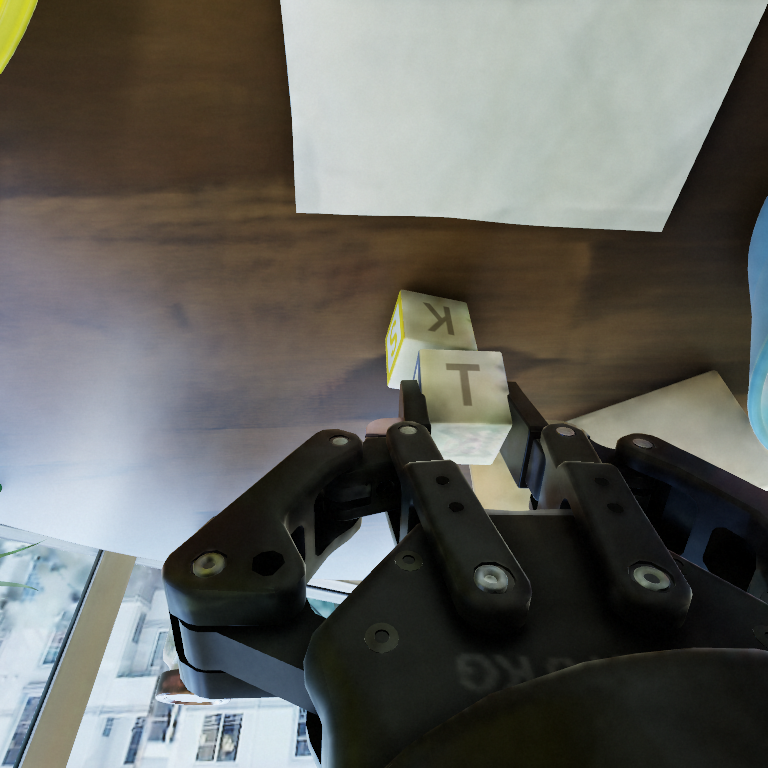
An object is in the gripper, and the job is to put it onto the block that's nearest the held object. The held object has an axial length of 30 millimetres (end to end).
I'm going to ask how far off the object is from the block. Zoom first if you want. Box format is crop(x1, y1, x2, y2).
crop(370, 290, 590, 510)
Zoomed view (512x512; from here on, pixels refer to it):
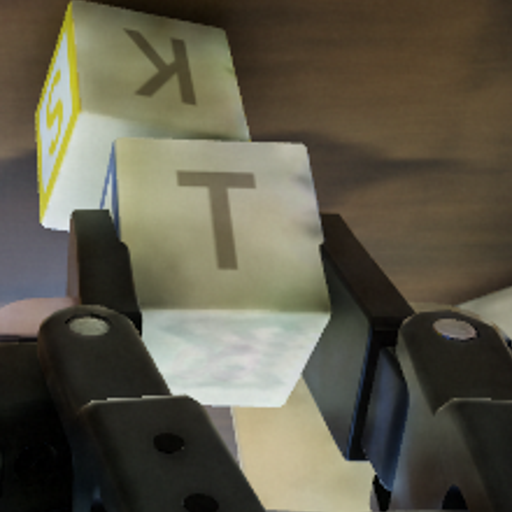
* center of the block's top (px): [141, 187]
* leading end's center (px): [192, 196]
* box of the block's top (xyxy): [37, 111, 255, 253]
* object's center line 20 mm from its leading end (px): [204, 301]
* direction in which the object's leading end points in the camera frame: [-0.01, -0.81, 0.58]
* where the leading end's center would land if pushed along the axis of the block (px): [188, 173]
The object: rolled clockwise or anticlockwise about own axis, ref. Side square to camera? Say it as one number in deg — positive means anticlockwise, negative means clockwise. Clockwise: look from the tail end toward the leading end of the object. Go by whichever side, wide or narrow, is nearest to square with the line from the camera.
-15
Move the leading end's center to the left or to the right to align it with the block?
left
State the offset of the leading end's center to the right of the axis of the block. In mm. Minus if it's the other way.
8
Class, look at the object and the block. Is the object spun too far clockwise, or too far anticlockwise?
anticlockwise
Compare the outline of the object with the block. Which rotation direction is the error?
Counterclockwise
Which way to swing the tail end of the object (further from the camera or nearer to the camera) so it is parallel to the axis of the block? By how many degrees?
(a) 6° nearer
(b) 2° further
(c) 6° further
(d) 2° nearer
a
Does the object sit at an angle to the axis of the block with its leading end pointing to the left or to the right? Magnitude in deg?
1° right
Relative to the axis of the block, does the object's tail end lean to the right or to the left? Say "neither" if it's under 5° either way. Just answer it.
neither
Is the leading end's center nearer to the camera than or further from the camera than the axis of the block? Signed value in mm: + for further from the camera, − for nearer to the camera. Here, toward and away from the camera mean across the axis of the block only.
-2
